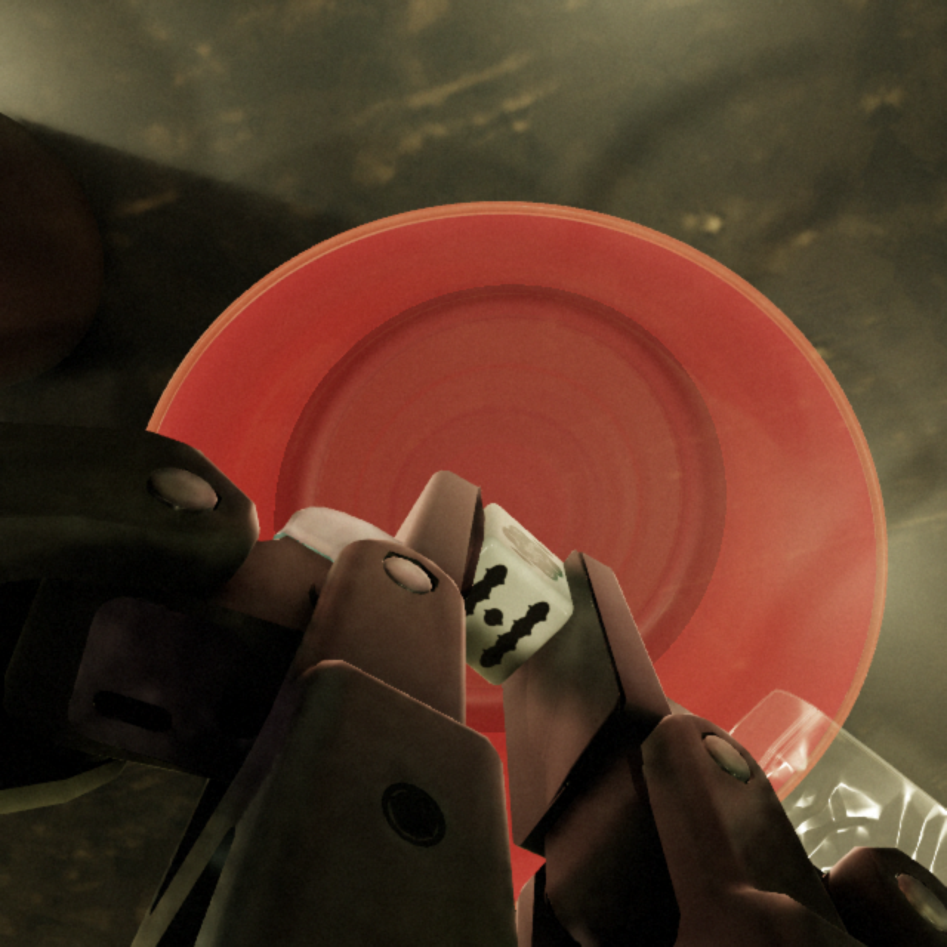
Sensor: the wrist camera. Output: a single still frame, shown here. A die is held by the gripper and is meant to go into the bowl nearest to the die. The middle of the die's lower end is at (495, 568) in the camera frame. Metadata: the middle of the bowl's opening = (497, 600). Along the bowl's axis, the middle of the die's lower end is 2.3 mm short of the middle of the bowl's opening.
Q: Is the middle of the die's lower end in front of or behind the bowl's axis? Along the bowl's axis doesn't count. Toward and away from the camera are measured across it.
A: in front

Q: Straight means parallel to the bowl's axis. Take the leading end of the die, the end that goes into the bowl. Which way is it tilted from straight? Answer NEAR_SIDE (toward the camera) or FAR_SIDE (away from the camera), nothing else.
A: NEAR_SIDE

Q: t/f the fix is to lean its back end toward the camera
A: true

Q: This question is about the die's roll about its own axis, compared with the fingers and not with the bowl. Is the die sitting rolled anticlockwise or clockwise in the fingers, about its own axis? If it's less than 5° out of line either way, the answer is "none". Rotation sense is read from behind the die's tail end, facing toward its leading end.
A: clockwise

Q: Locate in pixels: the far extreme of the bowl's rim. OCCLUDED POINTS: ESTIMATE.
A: (488, 905)

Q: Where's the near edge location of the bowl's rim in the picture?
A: (508, 206)

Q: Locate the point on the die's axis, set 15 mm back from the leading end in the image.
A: (496, 613)

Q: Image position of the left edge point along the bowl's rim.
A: (133, 587)

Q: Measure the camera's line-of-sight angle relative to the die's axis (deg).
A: 23°

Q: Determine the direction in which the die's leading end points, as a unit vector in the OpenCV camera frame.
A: [0.02, -0.27, 0.96]

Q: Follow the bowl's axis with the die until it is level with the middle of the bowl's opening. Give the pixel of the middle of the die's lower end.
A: (495, 562)
